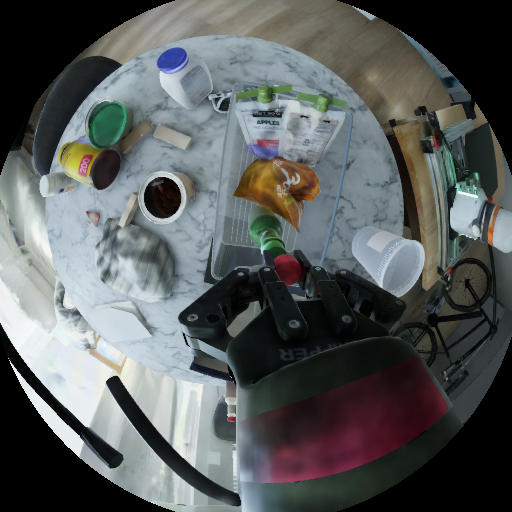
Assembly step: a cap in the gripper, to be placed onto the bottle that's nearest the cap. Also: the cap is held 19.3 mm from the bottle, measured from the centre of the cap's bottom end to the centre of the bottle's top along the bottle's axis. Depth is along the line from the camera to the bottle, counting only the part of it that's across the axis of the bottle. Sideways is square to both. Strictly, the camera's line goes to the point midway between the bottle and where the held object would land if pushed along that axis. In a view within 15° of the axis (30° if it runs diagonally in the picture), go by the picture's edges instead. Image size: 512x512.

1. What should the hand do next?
Move the cap 4 mm to the left and 2 mm toward the viewer. Then push it straight on.
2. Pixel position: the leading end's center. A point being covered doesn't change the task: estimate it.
(284, 266)
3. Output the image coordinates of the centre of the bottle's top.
(276, 256)
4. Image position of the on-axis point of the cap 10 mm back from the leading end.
(286, 272)
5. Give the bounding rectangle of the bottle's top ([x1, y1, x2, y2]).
[265, 246, 286, 266]
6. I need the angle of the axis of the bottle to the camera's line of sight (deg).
26°
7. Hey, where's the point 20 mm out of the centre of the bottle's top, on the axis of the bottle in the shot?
(279, 266)
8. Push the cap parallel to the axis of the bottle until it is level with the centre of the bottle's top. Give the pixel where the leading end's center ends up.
(280, 257)
